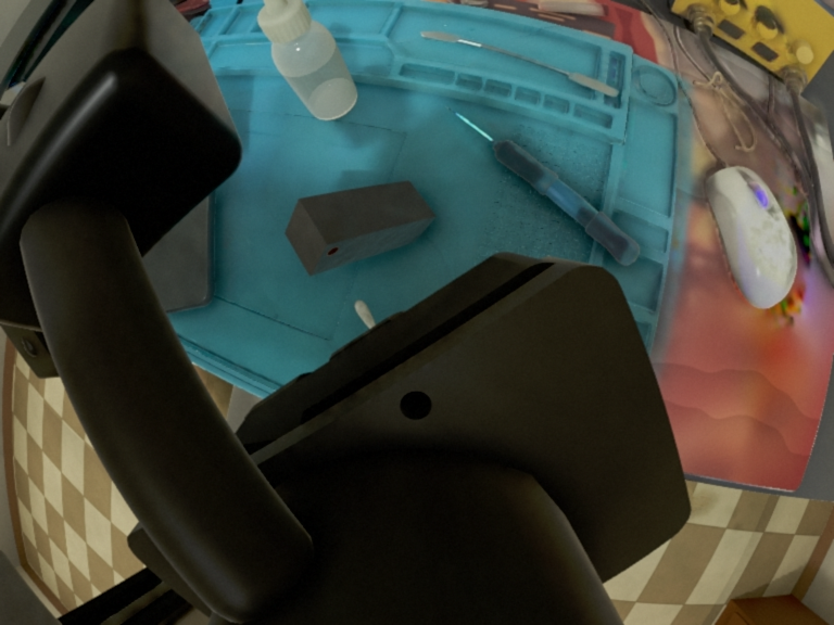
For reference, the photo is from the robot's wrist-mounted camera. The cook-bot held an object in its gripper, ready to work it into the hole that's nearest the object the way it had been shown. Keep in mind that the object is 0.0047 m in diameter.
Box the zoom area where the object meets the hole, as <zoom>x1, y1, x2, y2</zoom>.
<zoom>310, 230, 420, 340</zoom>
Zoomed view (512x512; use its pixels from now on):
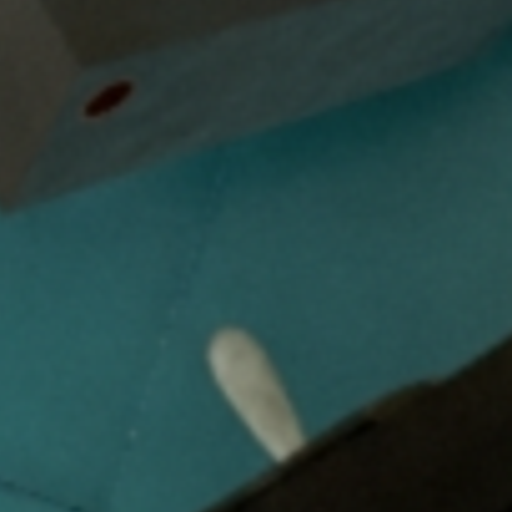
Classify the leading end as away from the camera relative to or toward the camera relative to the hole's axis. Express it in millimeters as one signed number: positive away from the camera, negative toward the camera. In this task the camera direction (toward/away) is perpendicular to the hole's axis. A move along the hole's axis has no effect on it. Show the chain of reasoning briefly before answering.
Leading end at [220, 331], hole at [108, 99]
Gap along the axis ≈ 24.0 mm
Pushed straight in, it lands at [88, 120]
Its miss has a component of 6.6 px away from the camera
Scale that way ≈ 4.14 px/mm
Offset = 6.6 / 4.14 = 1.6 mm
Answer: 1.6
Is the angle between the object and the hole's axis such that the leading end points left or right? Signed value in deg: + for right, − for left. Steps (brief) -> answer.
Leading end at [220, 331]
10 mm back along its center line: [276, 425]
If it were straight, that would be at [279, 424]
The difference has a component of 3.4 px left
At about 11.27 px/mm, that's 3.4 / 11.27 = 0.3 mm
Its rear end leans asin(0.3 / 10) = 2° that way, so its leading end points right
Answer: 2
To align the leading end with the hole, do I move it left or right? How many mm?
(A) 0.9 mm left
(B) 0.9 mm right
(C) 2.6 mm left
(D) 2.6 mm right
D
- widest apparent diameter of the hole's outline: 60 px
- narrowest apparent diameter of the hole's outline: 23 px
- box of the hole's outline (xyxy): [82, 80, 133, 118]
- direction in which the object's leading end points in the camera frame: [-0.53, -0.84, 0.15]
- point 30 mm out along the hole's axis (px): [277, 366]
